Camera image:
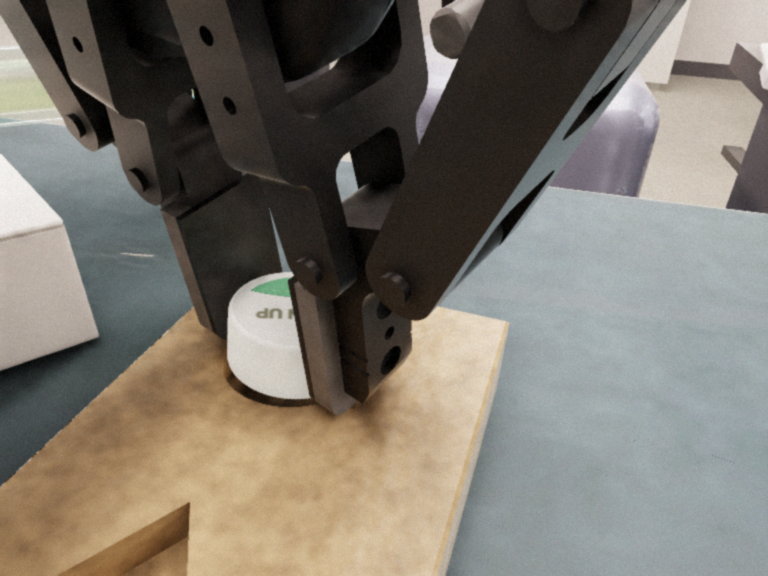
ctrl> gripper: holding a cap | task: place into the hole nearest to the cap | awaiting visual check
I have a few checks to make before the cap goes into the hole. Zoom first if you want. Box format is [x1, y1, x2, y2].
[160, 240, 400, 480]
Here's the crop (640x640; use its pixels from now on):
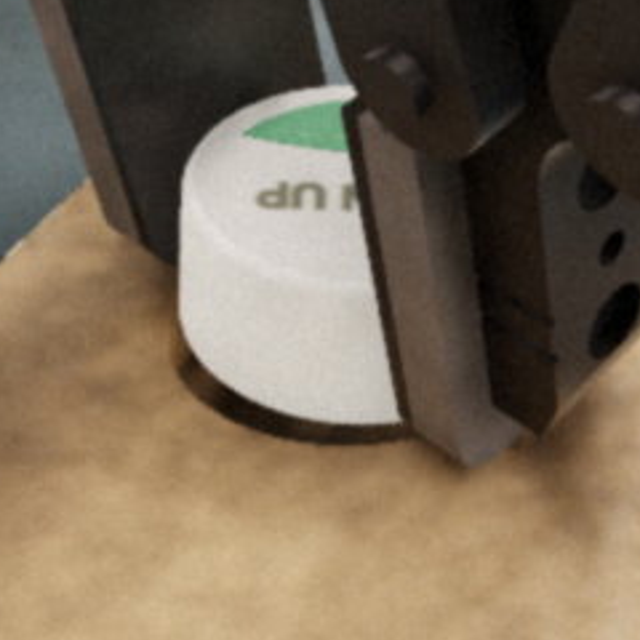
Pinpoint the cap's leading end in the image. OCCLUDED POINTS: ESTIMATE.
(359, 304)
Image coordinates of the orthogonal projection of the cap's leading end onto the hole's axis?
(357, 309)
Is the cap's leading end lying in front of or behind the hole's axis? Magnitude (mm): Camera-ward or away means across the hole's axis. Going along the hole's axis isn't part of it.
Behind, 0.6 mm
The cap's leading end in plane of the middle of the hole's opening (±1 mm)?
Yes
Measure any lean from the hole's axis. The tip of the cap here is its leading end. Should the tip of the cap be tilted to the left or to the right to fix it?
The tip should be tilted to the right.
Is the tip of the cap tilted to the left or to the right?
The tip is tilted to the left.
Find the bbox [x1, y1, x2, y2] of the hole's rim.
[164, 212, 545, 445]
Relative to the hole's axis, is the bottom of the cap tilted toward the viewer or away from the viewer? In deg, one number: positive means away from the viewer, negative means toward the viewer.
2
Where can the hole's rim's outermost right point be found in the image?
(544, 312)
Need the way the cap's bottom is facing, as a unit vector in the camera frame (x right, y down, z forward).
[-0.12, 0.83, 0.54]
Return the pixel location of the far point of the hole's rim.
(356, 211)
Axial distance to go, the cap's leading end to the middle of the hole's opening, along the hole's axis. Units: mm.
1.0 mm
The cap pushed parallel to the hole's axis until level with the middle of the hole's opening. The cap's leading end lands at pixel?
(360, 313)
